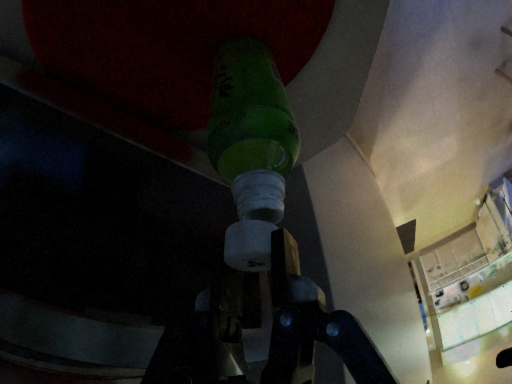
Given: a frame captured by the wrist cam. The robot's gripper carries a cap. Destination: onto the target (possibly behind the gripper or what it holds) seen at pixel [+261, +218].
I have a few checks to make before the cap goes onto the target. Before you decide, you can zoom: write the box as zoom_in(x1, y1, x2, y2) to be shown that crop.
zoom_in(210, 170, 310, 270)
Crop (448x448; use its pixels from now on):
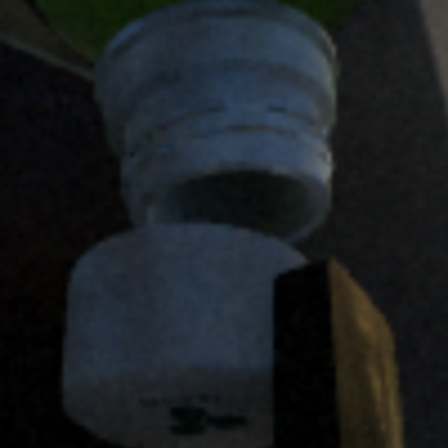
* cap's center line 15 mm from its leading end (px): x=191, y=397

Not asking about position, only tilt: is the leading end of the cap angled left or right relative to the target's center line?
right

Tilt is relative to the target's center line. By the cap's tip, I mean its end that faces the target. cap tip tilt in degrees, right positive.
5
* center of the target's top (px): x=231, y=215
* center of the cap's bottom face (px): x=194, y=282

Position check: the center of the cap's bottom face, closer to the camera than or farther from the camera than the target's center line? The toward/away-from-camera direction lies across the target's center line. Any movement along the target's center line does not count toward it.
farther

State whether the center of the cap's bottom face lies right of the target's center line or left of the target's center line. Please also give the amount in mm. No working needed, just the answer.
left, 5 mm

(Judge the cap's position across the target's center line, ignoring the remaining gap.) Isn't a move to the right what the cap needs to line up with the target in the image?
Yes
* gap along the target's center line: 8 mm
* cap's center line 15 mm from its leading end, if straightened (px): x=204, y=399
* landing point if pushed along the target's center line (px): x=189, y=228
